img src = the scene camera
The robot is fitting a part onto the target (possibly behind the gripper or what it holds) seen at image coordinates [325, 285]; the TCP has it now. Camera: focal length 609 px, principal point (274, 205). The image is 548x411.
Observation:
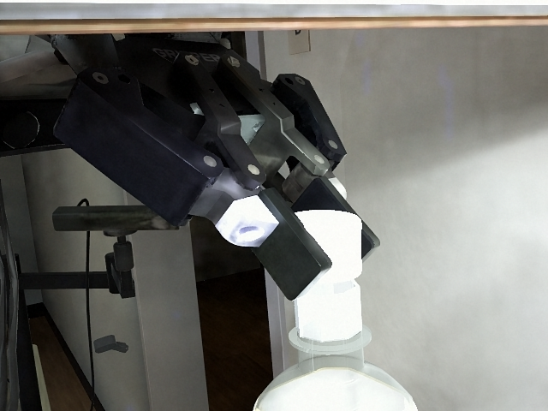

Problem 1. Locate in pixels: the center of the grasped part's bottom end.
(320, 270)
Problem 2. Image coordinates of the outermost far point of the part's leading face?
(320, 259)
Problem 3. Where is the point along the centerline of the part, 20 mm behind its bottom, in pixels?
(321, 220)
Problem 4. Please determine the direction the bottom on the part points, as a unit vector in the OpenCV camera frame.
[0.00, 0.98, 0.19]
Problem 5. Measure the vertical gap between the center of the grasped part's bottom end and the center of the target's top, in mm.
5.7 mm
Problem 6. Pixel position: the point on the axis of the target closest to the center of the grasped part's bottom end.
(324, 271)
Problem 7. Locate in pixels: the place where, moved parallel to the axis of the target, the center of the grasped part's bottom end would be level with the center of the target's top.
(321, 284)
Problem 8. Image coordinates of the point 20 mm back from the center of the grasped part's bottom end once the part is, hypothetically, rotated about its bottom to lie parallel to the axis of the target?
(317, 220)
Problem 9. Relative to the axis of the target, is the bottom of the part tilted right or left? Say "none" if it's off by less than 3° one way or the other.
Left
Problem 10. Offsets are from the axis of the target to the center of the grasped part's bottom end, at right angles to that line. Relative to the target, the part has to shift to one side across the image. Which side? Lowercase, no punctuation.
right
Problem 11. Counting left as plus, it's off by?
1.5 mm
